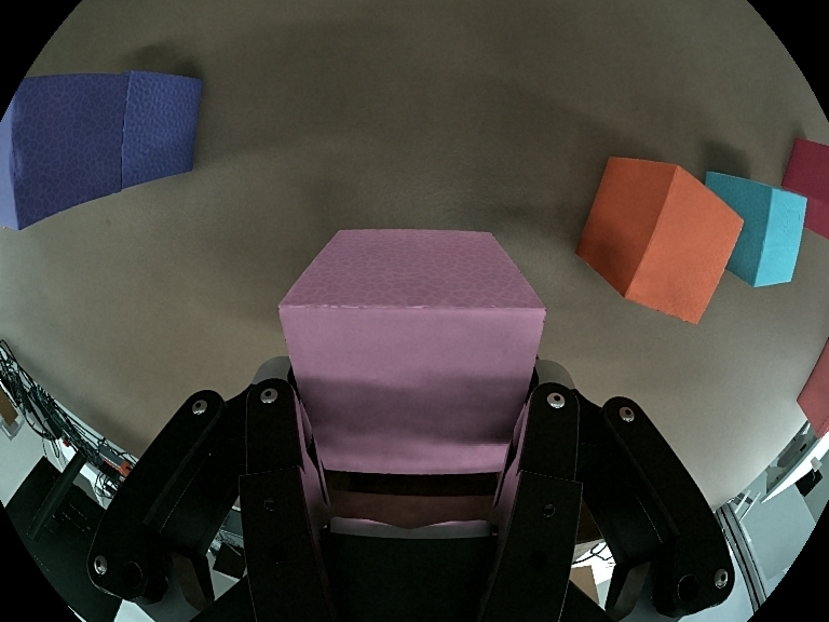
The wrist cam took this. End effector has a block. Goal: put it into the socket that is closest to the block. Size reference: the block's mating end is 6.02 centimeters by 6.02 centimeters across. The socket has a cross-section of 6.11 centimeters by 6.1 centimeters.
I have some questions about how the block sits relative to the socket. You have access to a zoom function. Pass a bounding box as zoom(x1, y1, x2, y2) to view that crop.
zoom(90, 160, 540, 610)
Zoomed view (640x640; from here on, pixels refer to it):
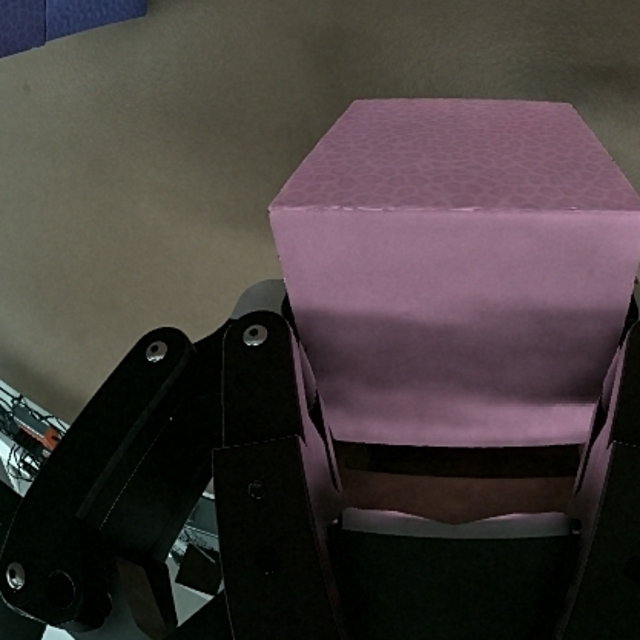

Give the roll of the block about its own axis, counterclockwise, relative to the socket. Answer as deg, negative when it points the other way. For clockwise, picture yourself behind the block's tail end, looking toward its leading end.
2

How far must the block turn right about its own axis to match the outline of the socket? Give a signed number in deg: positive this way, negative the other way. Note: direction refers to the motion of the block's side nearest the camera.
-2

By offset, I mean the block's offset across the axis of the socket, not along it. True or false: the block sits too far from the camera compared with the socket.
True

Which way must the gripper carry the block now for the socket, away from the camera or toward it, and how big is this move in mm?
Toward the camera, 6 mm.

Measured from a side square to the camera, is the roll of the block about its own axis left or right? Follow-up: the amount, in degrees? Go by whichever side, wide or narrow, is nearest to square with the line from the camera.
0°
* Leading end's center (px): [461, 357]
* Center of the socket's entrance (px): [477, 379]
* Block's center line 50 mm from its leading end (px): [463, 197]
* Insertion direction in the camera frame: [0.01, 0.87, 0.49]
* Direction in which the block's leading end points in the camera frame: [-0.01, 0.86, 0.51]
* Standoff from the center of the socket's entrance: 3 mm
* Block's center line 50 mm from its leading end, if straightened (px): [459, 195]
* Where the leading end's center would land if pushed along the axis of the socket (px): [461, 363]
